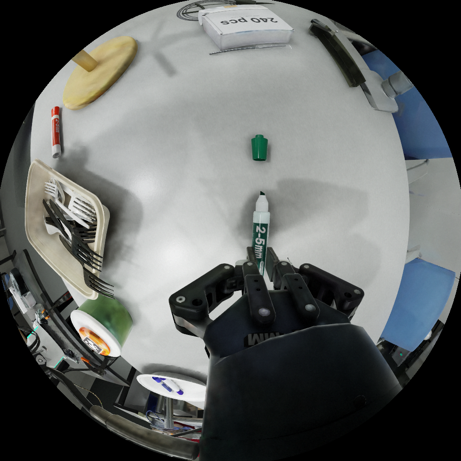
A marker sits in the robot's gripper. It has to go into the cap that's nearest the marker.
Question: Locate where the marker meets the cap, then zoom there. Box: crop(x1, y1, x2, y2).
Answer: crop(190, 130, 290, 230)
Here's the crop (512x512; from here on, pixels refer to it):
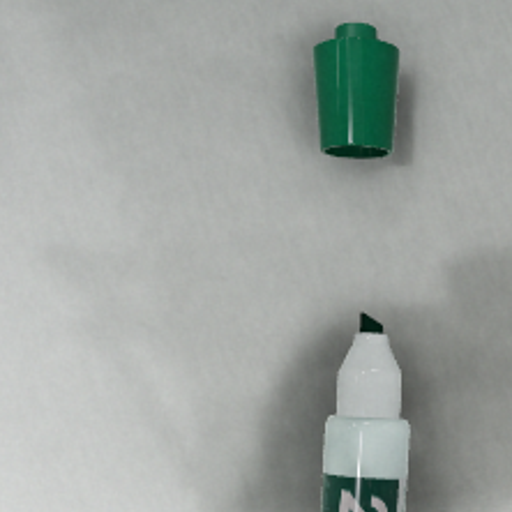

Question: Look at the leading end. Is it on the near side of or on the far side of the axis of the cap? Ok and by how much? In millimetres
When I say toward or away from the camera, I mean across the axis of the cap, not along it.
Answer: Unclear from this view: somewhere between 11 mm to the near side and 0 mm. A closer look or another angle would help.

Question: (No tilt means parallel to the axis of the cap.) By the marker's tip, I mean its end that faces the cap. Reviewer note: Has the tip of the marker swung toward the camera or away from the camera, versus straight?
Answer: The tip has swung 7° away from the camera.

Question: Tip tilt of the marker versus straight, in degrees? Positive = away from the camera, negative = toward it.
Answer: +7°

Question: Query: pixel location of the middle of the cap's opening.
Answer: (356, 152)

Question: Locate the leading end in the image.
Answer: (367, 312)

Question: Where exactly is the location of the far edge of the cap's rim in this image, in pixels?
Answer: (356, 158)

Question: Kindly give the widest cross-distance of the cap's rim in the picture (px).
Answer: 64

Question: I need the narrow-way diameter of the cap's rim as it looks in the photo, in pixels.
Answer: 12

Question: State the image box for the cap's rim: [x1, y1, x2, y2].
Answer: [324, 146, 388, 158]

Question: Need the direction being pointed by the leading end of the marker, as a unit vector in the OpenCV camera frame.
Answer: [0.04, -0.99, -0.13]

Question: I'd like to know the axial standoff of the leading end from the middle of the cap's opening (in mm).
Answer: 34

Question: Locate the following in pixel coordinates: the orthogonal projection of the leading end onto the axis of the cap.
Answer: (354, 311)

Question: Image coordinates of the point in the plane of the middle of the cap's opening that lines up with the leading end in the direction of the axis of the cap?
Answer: (370, 149)
